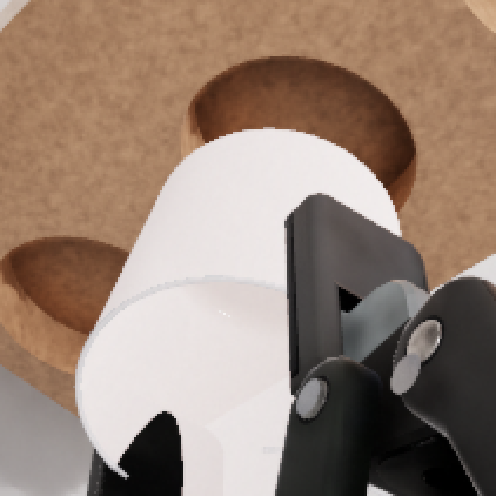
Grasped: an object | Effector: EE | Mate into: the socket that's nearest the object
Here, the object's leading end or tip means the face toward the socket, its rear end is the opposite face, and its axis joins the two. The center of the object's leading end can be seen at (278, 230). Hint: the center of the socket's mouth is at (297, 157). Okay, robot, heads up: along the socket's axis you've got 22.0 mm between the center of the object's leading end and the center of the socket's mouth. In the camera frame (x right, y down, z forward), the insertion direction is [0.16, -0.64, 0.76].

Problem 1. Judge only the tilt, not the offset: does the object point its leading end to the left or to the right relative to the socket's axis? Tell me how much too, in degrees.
1° left
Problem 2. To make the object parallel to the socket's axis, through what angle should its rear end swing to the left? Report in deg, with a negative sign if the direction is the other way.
1
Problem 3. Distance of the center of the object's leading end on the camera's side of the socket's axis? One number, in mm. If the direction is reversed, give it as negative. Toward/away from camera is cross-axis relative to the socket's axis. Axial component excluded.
0.4
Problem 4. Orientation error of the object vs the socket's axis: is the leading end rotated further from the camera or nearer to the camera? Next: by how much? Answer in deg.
8° further
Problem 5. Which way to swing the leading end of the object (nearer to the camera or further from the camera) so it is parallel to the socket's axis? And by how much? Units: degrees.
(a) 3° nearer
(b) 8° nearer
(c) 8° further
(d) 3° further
b
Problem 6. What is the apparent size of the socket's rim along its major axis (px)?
239
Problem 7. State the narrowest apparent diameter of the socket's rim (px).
187
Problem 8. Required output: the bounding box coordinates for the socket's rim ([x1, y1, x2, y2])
[181, 56, 417, 247]
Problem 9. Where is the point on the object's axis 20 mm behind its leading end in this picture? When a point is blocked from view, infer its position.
(263, 296)
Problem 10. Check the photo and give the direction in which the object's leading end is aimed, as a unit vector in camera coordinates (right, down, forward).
[0.12, -0.53, 0.84]
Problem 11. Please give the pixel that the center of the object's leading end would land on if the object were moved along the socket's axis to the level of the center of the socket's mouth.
(297, 156)
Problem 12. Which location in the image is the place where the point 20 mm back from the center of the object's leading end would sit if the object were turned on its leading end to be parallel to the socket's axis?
(258, 308)
